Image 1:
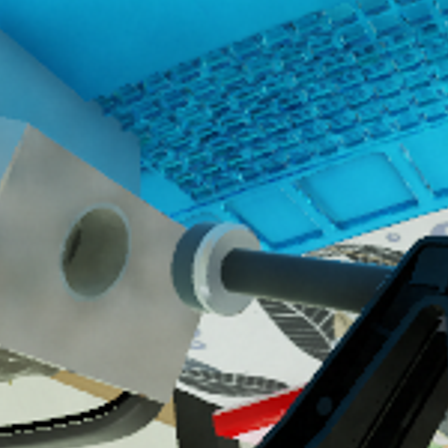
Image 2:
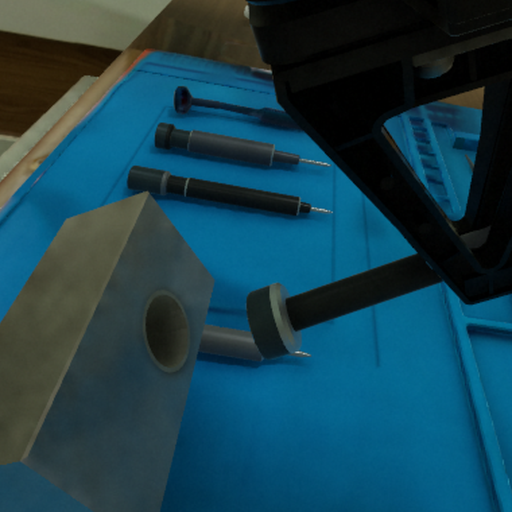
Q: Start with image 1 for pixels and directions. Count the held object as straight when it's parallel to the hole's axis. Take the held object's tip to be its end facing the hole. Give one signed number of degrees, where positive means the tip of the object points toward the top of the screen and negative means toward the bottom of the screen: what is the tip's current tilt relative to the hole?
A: -6
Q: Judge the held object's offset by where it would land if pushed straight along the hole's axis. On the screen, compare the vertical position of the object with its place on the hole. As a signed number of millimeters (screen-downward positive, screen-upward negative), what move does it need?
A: +3.9 mm
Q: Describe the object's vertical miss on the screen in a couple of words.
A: Too far up
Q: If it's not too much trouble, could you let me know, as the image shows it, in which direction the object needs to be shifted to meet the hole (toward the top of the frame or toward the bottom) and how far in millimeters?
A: Toward the bottom of the frame, 3.9 mm
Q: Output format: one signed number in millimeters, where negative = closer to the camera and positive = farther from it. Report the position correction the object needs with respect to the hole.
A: -3.1
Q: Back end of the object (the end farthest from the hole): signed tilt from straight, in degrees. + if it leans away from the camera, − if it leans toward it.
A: -9°
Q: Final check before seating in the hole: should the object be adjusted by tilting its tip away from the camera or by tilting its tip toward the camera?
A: It should be adjusted by tilting its tip 9° toward the camera.
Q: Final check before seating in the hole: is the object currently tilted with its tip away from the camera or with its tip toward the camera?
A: It is tilted with its tip 9° away from the camera.
